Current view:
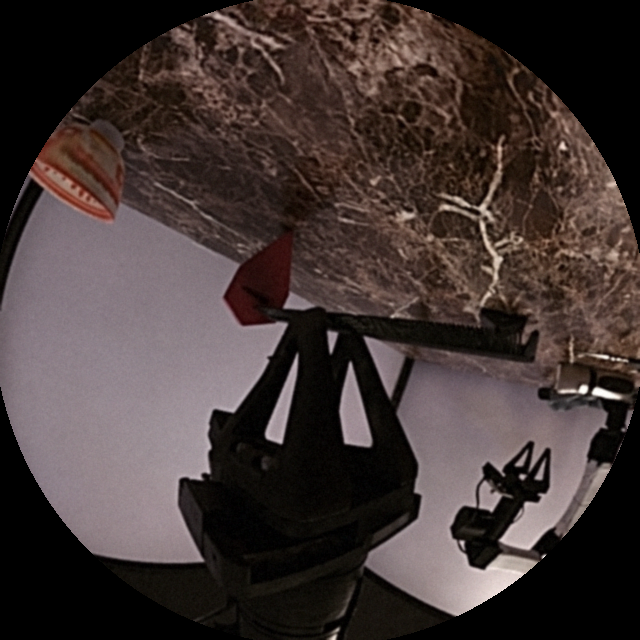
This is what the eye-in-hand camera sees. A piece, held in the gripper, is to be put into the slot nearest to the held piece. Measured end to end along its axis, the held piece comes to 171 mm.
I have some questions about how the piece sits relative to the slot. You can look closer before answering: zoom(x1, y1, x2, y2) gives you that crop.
zoom(210, 270, 310, 370)
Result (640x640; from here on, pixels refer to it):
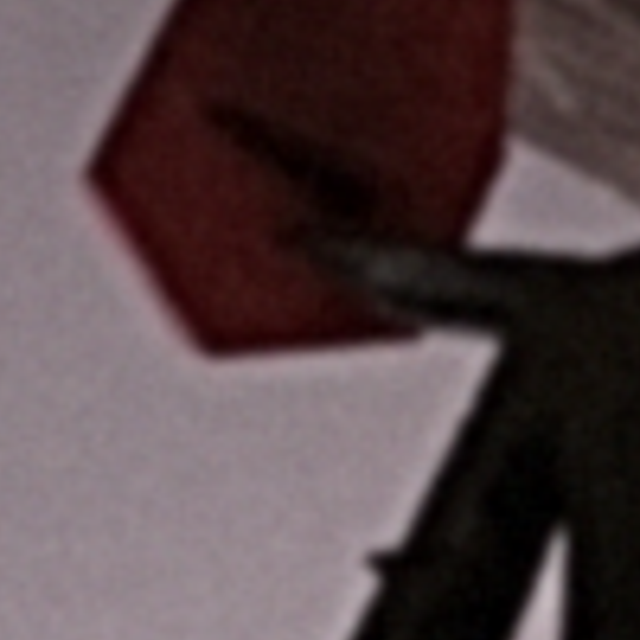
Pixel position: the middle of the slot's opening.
(304, 160)
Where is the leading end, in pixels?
(349, 276)
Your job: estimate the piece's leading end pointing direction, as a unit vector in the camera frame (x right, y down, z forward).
[-0.59, -0.07, 0.80]
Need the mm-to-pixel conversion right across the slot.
7.7
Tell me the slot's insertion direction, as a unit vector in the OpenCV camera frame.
[-0.45, -0.04, 0.89]
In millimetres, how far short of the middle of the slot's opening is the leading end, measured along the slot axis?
Can't tell exactly when looking along the axis: about 0 to 14 mm. A look from the side would help.
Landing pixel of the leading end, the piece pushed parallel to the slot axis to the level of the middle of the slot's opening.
(345, 276)
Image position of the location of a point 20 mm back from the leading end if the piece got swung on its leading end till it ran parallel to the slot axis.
(388, 278)
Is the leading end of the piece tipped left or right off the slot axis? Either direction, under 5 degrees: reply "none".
Left
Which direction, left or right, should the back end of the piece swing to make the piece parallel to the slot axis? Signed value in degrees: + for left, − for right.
9
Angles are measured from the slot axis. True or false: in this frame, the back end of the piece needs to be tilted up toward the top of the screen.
True
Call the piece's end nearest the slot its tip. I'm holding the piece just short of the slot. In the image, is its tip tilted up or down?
Up
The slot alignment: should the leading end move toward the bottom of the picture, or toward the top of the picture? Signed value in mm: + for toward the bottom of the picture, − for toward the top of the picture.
-14.6
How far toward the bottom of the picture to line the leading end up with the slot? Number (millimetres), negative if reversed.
-14.6
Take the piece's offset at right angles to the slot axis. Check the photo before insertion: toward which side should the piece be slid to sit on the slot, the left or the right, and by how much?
The left, 5.3 mm
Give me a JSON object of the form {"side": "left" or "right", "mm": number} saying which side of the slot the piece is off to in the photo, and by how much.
{"side": "right", "mm": 5.3}
